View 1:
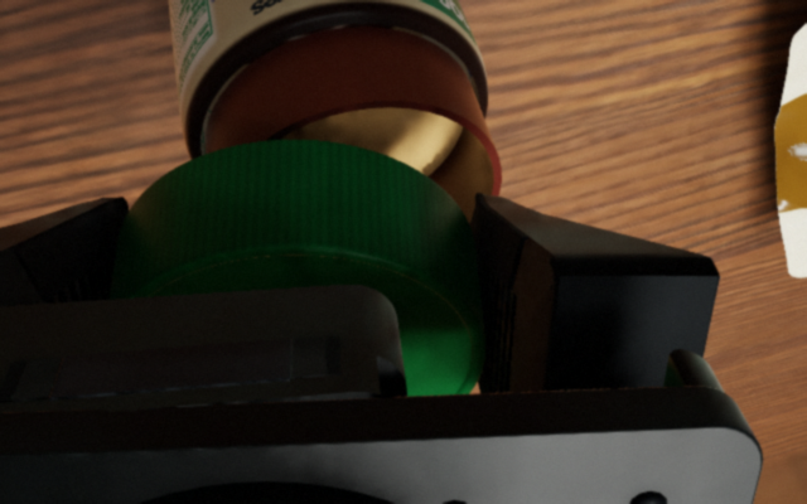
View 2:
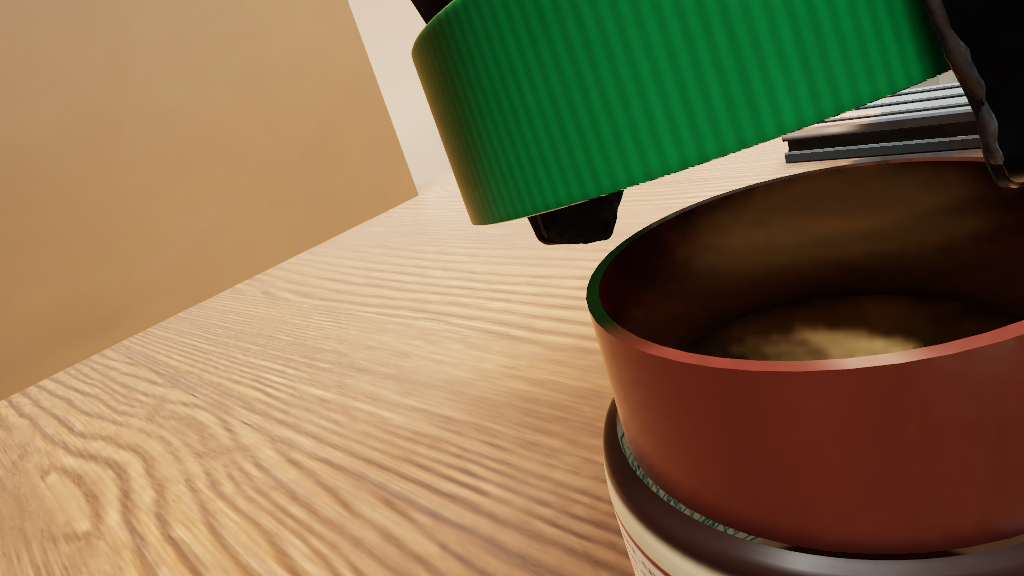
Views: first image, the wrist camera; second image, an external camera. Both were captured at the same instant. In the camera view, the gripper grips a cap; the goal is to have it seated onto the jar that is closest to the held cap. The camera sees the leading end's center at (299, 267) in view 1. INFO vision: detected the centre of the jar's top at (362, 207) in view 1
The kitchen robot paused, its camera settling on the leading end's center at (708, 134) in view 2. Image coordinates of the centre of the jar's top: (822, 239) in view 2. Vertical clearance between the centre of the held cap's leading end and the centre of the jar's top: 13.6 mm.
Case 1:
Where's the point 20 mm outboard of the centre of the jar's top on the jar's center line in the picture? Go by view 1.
(382, 286)

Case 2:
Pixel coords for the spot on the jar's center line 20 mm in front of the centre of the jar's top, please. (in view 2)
(798, 74)

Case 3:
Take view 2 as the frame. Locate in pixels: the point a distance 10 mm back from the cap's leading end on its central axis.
(685, 61)

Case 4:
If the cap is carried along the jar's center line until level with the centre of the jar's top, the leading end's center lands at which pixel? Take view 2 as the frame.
(727, 228)

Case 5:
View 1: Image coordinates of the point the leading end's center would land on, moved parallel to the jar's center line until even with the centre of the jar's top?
(288, 213)

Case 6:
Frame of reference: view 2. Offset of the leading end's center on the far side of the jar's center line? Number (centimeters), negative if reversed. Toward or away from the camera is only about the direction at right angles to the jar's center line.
1.01

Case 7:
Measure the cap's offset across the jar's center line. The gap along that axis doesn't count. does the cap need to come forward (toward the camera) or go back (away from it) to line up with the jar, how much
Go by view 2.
forward, 10.1 mm

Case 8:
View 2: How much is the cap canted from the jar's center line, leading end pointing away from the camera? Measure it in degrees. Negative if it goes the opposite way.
-8

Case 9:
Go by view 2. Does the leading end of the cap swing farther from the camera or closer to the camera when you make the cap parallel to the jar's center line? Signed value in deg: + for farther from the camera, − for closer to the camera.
8

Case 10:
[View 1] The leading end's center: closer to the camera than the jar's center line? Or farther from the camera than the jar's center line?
Closer

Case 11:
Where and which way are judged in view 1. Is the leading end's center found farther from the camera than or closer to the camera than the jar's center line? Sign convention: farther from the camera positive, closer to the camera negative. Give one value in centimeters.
-0.32

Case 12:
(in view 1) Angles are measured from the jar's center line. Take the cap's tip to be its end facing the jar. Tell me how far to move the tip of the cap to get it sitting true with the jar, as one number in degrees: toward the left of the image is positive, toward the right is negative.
9°

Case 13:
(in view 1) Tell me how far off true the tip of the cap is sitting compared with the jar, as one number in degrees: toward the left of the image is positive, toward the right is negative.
-9°
